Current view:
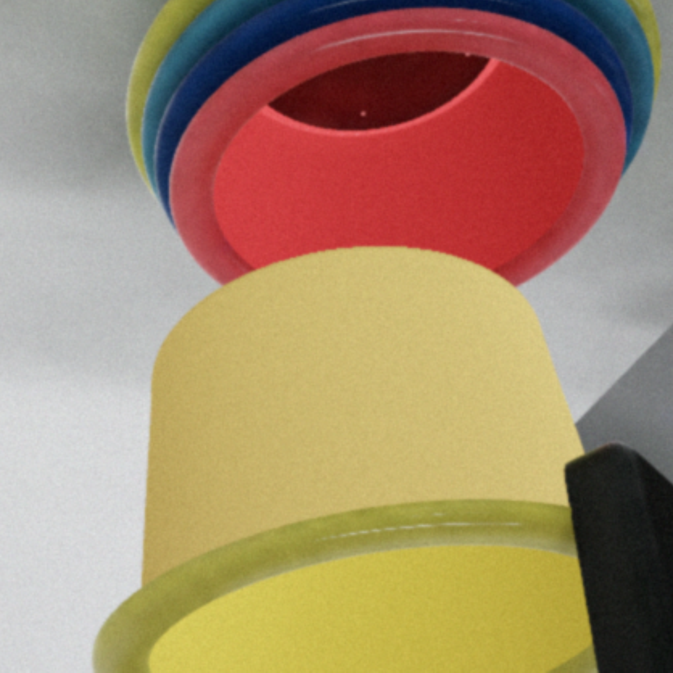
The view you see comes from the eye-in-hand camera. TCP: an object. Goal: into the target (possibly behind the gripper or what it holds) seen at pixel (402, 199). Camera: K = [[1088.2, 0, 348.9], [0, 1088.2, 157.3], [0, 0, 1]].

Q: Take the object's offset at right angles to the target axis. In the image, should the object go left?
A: No
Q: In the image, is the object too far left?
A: Yes
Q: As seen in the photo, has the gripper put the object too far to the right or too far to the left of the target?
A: It has put it too far to the left.
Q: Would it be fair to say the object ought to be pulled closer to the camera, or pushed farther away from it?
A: pulled
